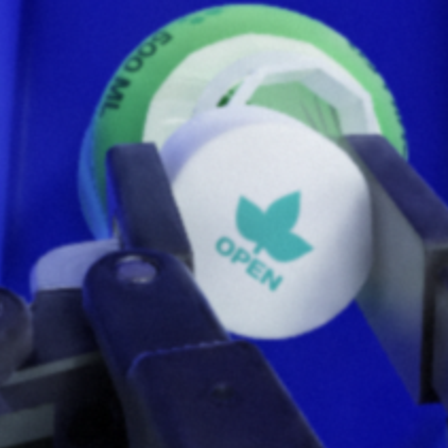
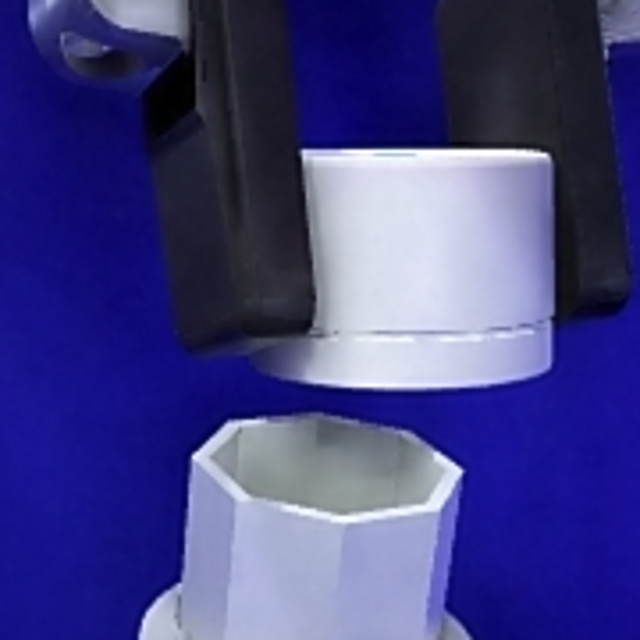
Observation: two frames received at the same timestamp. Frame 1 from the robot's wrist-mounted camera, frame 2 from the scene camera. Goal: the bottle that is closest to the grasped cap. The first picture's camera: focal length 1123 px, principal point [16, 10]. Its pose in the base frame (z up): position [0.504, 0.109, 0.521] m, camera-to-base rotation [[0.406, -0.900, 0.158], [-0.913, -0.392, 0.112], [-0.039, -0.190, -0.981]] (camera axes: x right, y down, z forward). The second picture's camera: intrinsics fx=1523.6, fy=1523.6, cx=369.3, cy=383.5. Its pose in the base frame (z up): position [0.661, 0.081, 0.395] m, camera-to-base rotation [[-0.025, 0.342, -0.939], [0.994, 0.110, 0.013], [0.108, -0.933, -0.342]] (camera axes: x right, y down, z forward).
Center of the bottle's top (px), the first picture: [303, 133]
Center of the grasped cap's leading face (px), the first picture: [240, 202]
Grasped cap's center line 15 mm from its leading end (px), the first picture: [261, 222]
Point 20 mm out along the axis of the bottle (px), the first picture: [333, 121]
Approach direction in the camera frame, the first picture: [0.04, 0.19, 0.98]
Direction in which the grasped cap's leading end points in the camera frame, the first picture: [0.01, -0.02, 1.00]
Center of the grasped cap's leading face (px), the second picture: [400, 364]
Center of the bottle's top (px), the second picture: [330, 463]
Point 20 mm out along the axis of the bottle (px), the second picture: [352, 253]
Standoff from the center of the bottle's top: 5.3 mm
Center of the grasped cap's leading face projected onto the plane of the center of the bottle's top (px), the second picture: [394, 413]
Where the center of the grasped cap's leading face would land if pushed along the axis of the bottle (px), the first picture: [235, 202]
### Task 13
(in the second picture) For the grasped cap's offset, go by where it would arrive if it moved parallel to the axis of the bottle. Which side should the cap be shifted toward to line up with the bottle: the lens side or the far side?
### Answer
the lens side
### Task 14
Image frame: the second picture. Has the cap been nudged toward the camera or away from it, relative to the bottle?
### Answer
Away from it
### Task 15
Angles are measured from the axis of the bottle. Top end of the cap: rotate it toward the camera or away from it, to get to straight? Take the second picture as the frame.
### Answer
Toward
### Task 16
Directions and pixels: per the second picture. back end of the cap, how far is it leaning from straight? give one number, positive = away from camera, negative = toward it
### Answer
+10°
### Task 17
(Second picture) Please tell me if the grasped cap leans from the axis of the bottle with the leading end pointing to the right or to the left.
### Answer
Right
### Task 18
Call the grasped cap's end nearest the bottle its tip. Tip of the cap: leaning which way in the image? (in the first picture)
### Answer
Left
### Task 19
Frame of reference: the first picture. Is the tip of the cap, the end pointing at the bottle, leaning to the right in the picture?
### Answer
No
